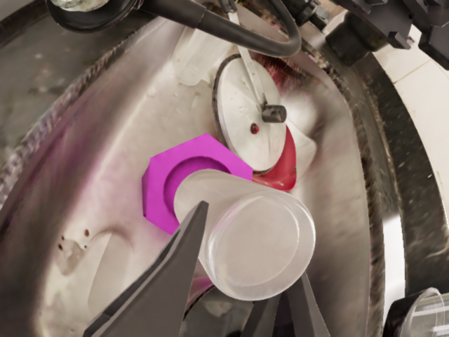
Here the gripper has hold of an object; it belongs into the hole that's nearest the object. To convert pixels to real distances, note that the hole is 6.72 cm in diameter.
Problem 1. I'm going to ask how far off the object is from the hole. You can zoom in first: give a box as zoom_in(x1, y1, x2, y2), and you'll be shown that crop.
zoom_in(120, 110, 310, 300)
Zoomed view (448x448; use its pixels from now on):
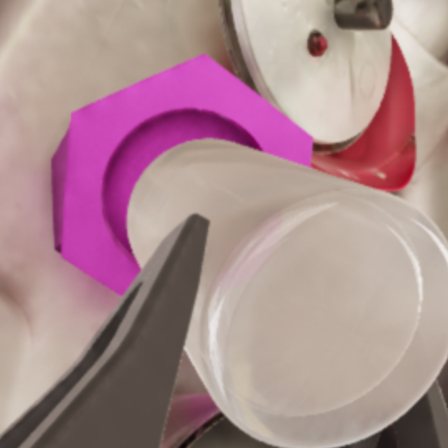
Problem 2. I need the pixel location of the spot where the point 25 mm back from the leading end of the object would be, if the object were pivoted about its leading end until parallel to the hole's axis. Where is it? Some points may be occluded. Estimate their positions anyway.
[221, 235]
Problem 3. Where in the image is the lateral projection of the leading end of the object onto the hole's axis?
[190, 198]
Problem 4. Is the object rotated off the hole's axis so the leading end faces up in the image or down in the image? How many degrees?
0°
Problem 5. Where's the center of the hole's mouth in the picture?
[189, 197]
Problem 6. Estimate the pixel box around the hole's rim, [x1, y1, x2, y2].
[101, 108, 274, 281]
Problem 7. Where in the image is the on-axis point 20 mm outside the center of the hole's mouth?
[197, 207]
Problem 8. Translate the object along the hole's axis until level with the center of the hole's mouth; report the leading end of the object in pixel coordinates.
[207, 219]
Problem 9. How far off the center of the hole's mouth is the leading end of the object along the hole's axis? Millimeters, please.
Can't tell exactly from nearly end-on: roughly 0 to 19 mm. A look from the side would help.
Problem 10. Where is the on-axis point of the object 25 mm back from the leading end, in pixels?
[222, 235]
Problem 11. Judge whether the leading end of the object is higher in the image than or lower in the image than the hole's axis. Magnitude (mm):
8.8 mm lower
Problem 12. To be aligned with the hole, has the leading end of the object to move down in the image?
No
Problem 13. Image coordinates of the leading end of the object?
[208, 220]
